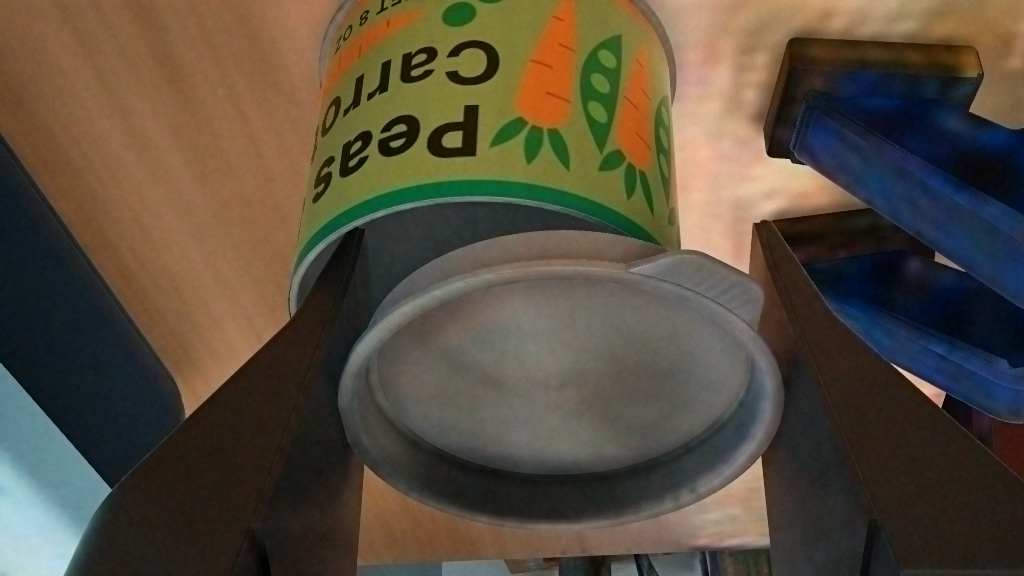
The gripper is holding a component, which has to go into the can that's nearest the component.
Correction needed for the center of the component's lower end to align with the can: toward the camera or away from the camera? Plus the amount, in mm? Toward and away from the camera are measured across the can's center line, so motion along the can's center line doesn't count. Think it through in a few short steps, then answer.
Leading end at (558, 365), can at (486, 323)
Gap along the axis ≈ 11.0 mm
Pushed straight in, it lands at (559, 305)
Its miss has a component of 19.0 px toward the camera
Scale that way ≈ 3.55 px/mm
Offset = 19.0 / 3.55 = 5.4 mm
Answer: Away, 5.4 mm

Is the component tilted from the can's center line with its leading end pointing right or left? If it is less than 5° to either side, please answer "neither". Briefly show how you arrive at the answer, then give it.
Leading end at (558, 365)
10 mm back along its center line: (559, 419)
If it were straight, that would be at (558, 423)
The difference has a component of 1.1 px right
At about 6.81 px/mm, that's 1.1 / 6.81 = 0.2 mm
Its rear end leans asin(0.2 / 10) = 1° that way, so its leading end points left
Answer: neither
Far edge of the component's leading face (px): (552, 473)
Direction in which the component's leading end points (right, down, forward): [0.01, -0.75, 0.66]
